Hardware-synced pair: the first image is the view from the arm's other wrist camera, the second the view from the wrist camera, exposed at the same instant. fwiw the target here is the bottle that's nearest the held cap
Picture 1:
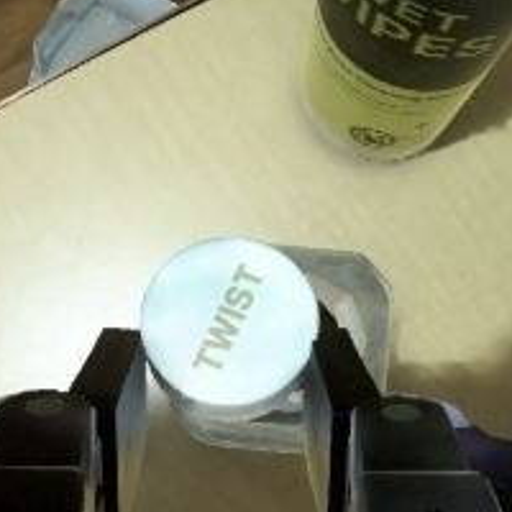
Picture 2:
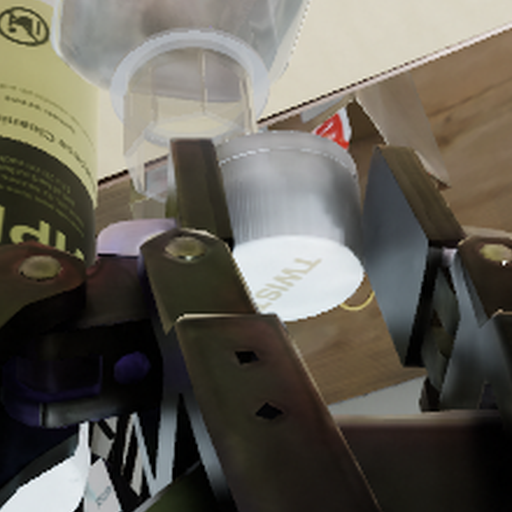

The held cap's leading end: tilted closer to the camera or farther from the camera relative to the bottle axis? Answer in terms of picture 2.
Closer
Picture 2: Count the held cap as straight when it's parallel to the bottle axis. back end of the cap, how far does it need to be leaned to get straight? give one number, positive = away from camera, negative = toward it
-7°
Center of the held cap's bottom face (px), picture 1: (230, 341)
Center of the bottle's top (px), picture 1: (301, 337)
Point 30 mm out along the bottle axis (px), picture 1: (317, 329)
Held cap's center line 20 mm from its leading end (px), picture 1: (228, 322)
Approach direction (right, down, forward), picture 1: [0.00, 0.36, 0.93]
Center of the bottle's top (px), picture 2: (194, 162)
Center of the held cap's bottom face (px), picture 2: (271, 184)
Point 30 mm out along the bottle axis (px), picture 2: (200, 287)
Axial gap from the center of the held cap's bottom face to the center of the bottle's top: 0.60 cm
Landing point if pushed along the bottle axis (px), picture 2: (268, 161)
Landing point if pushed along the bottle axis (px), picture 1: (230, 343)
